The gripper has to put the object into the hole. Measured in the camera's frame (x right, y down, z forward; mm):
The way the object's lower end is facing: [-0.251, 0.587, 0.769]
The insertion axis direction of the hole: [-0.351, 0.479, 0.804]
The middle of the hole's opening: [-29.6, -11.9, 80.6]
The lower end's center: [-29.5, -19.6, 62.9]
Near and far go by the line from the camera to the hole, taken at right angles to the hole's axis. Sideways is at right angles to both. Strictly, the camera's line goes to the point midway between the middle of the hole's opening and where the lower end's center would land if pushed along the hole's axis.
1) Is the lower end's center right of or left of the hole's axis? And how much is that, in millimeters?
Left, 6.9 mm
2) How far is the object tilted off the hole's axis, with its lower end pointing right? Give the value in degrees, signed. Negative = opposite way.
5
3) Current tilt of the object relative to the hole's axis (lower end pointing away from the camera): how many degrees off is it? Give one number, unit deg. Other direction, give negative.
-7
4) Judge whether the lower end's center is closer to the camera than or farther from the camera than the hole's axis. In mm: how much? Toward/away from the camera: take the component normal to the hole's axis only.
Closer, 1.2 mm
